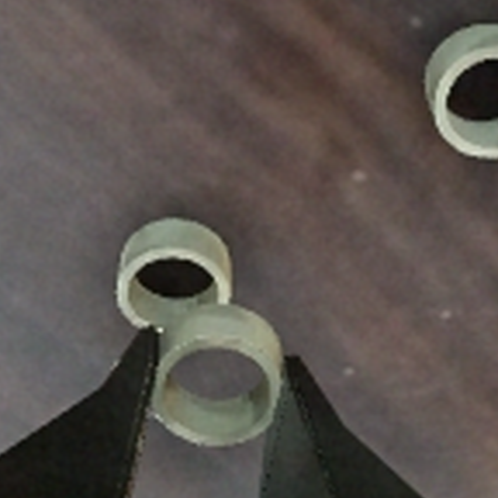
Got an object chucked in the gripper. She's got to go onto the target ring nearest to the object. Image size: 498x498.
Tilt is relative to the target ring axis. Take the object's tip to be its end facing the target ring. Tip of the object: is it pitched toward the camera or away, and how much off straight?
Away, 7°
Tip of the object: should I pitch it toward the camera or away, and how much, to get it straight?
Toward, 7°
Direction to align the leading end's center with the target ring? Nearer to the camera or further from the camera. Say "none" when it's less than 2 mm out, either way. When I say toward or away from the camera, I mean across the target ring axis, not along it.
further
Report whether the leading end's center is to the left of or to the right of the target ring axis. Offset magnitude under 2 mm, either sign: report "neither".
right
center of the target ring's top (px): (173, 294)
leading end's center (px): (217, 357)
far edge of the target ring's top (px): (172, 338)
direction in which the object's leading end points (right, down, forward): [0.05, -0.59, 0.81]
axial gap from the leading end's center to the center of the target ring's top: 25 mm
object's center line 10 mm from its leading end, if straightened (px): (217, 398)
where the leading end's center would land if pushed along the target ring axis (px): (219, 269)
